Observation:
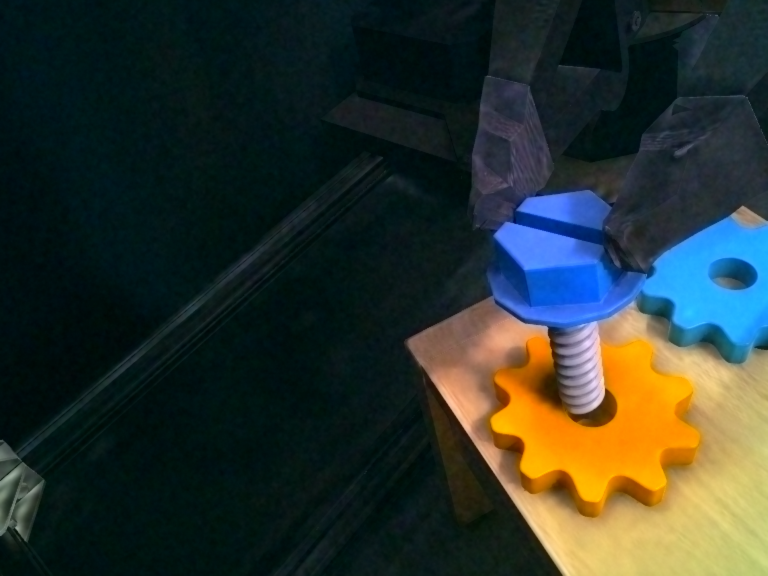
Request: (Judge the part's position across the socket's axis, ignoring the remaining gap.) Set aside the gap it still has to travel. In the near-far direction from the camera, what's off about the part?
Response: It's too far from the camera.

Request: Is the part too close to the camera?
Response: No.

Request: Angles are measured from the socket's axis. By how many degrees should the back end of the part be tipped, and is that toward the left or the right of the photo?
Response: 6°, toward the right.

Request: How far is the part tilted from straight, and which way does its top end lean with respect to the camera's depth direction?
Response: 3 degrees, top end away from the camera

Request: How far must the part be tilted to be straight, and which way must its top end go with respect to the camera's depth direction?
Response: 3 degrees, top end toward the camera

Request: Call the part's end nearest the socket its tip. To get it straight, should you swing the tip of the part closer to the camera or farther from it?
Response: farther

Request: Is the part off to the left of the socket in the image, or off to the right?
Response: It's off to the left.

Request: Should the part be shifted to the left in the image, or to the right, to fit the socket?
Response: It should be shifted to the right.
